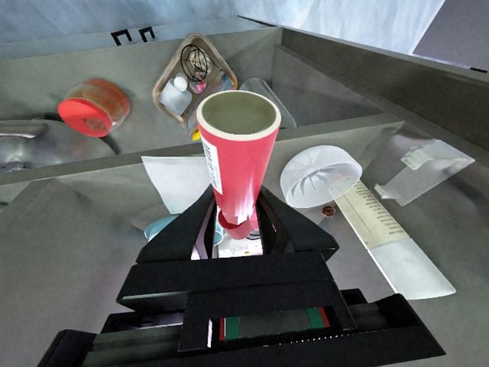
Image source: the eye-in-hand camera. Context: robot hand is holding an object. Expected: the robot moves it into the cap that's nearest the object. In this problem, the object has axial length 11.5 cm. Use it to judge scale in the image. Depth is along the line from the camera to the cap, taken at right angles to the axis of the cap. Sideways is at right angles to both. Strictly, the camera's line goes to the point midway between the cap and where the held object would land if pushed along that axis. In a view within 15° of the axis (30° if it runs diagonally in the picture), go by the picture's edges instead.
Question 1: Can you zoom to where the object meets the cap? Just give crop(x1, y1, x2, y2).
crop(160, 140, 290, 270)
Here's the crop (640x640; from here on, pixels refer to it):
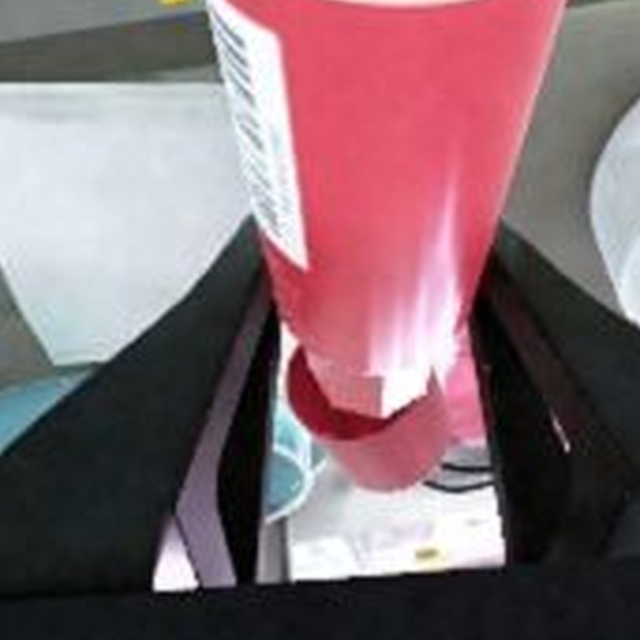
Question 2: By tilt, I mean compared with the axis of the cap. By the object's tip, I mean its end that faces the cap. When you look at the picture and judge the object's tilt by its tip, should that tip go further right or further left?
The tip should go further right.
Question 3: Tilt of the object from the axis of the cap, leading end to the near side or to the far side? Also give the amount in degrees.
14° to the far side
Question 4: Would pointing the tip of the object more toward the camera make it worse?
No
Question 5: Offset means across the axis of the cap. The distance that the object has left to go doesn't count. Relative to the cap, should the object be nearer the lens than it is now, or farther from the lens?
Farther
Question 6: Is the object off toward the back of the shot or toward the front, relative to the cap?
Toward the front
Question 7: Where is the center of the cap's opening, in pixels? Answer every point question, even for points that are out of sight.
(355, 368)
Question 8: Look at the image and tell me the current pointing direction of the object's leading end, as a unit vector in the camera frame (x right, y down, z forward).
[-0.06, 0.54, 0.84]
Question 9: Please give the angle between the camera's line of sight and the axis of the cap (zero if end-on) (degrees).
32
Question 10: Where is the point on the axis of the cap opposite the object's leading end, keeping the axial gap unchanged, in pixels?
(348, 356)
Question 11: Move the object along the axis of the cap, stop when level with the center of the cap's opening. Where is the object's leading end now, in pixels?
(378, 366)
